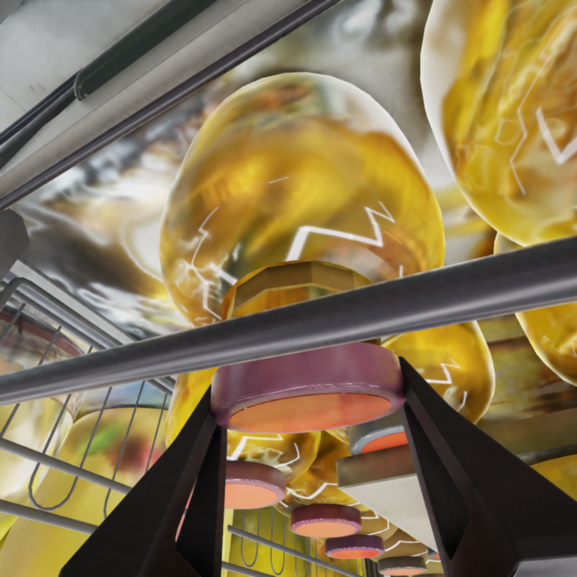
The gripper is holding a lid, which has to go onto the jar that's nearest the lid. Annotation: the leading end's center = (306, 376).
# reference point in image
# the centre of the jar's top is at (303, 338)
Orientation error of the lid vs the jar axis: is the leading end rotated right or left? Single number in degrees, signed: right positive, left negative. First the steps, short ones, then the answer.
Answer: Leading end at (306, 376)
10 mm back along its center line: (308, 402)
If it were straight, that would be at (306, 400)
The difference has a component of 2.0 px right
At about 2.66 px/mm, that's 2.0 / 2.66 = 0.8 mm
Its tail end leans asin(0.8 / 10) = 5° that way, so its leading end points left
So: -5
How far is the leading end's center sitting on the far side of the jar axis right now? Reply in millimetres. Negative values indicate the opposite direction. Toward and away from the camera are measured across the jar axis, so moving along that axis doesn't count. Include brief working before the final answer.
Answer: Leading end at (306, 376), jar at (303, 338)
Gap along the axis ≈ 12.2 mm
Pushed straight on, it lands at (305, 350)
Its miss has a component of 12.8 px away from the camera
Scale that way ≈ 1.46 px/mm
Offset = 12.8 / 1.46 = 8.8 mm
So: 8.8
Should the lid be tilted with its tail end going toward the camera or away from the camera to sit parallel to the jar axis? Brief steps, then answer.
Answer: If it were straight, the lid would be seen about 59° from end-on
It's seen about 73° from end-on
Its tail end leans 73 - 59 = 14° away from the camera, so its leading end points toward the camera
So: toward
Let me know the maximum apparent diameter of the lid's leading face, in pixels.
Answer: 189 px
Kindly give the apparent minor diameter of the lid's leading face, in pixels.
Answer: 58 px
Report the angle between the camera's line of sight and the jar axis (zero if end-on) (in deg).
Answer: 53°
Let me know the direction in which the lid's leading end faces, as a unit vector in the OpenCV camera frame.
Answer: [-0.09, -0.86, 0.51]
